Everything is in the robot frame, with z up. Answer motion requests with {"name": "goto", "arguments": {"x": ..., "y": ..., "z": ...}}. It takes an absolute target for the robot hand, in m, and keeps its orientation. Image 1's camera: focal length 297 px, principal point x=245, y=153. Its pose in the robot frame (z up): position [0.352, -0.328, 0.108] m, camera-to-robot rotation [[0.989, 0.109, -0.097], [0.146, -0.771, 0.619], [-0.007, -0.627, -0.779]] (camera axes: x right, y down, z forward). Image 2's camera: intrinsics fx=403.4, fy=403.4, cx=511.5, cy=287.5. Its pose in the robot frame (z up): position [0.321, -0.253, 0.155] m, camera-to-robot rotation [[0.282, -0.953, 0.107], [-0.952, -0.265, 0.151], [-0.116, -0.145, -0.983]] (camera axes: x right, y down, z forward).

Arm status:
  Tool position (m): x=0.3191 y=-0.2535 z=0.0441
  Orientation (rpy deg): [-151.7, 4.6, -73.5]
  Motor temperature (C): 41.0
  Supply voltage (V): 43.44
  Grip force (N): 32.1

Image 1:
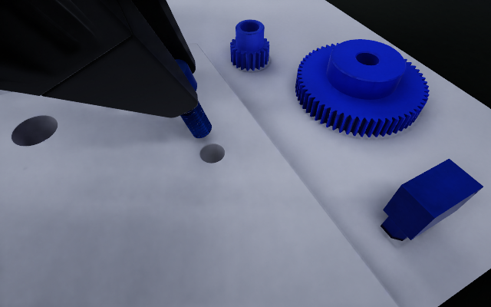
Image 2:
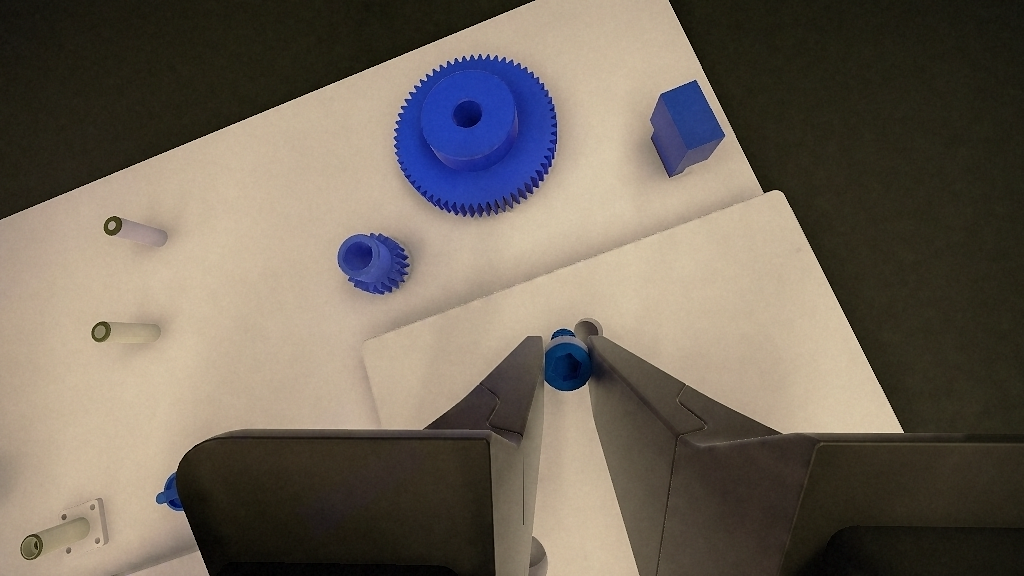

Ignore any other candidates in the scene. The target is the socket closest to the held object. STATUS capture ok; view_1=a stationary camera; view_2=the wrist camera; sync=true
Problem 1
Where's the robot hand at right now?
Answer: x=0.3191 y=-0.2535 z=0.0441
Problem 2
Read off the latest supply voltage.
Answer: 43.44 V
